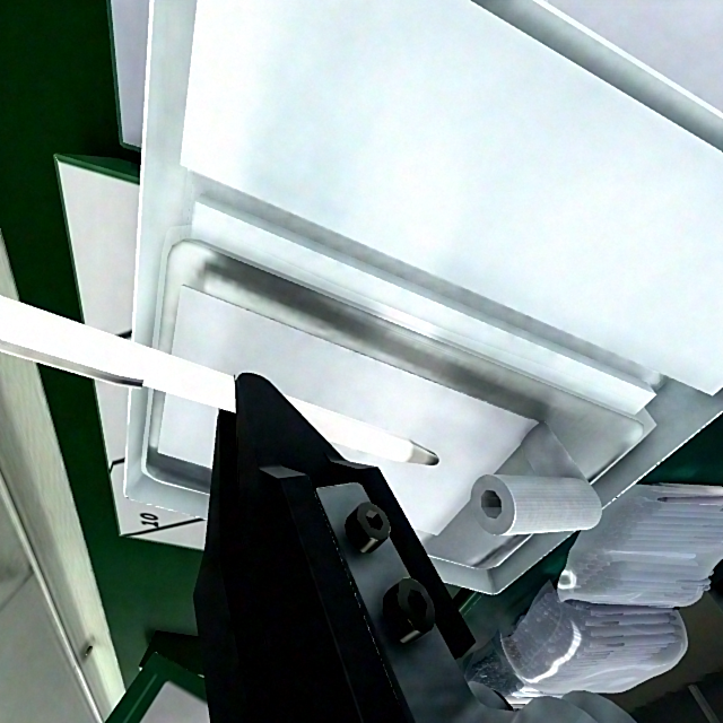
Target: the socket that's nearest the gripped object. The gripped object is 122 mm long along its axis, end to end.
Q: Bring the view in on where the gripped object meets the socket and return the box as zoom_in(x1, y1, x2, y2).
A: zoom_in(360, 380, 540, 560)
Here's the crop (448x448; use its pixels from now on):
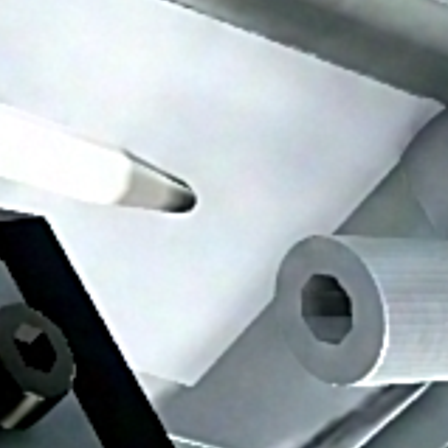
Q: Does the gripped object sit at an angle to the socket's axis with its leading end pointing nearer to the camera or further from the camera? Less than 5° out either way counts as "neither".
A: Further
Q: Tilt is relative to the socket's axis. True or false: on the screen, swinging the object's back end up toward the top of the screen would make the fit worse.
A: True
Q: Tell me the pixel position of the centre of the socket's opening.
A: (325, 308)
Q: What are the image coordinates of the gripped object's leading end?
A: (189, 200)
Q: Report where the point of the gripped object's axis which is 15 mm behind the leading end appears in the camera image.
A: (100, 172)
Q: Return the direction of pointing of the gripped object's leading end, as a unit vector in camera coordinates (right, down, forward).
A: [0.81, 0.37, 0.45]
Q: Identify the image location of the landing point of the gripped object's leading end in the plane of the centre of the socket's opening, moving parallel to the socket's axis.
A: (336, 209)
